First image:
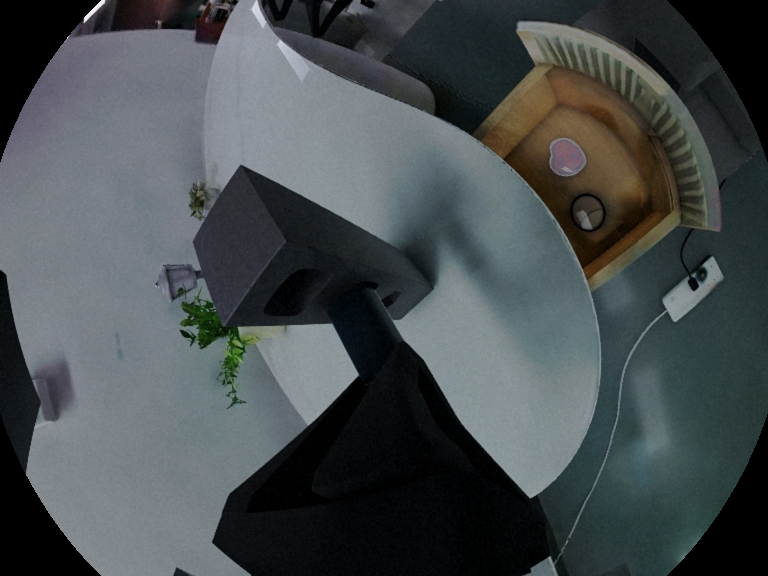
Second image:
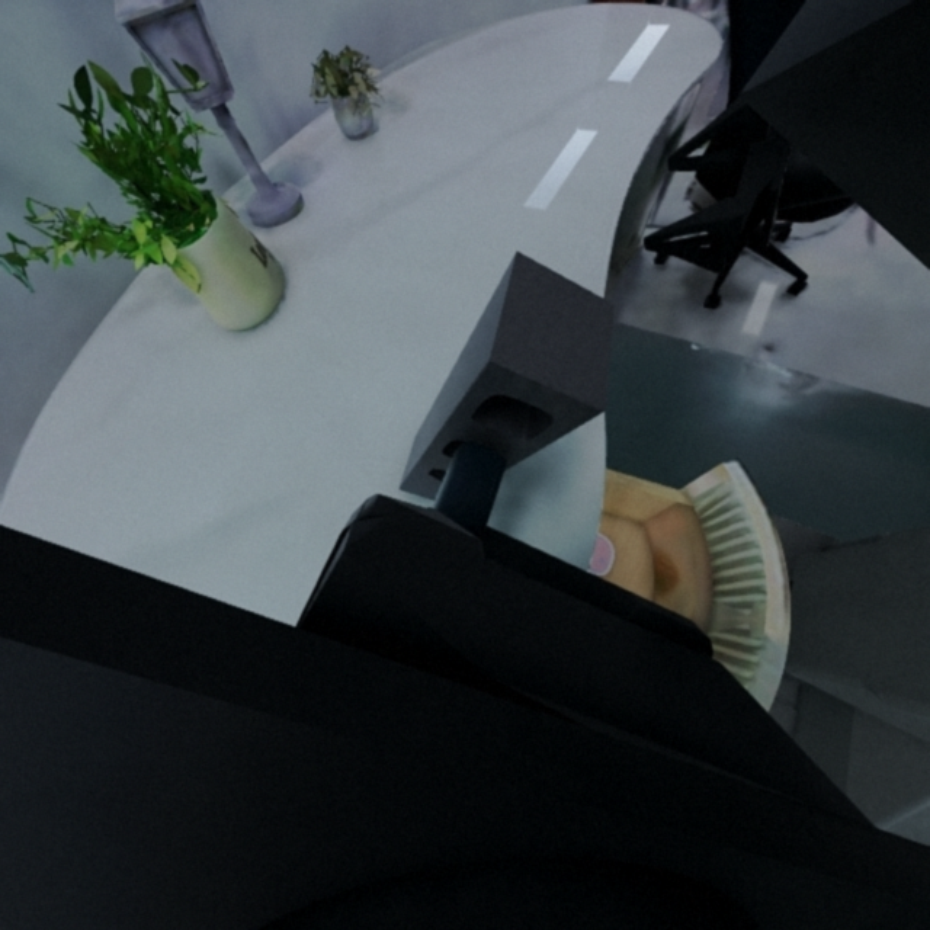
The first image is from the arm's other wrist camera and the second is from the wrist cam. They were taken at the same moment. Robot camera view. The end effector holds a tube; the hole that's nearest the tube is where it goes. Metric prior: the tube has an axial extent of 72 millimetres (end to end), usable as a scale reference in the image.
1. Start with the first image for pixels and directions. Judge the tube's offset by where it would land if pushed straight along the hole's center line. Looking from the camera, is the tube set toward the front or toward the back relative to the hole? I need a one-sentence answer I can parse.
It is set toward the front.
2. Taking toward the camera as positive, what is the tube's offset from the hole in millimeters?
9.2 mm
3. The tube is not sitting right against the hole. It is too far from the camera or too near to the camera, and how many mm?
Too near to the camera, by 9.2 mm.
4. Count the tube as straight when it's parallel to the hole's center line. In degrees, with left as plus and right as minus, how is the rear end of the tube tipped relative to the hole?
+7.5°
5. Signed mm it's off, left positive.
1.7 mm
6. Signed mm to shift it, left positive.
-1.7 mm
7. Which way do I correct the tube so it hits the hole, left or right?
right
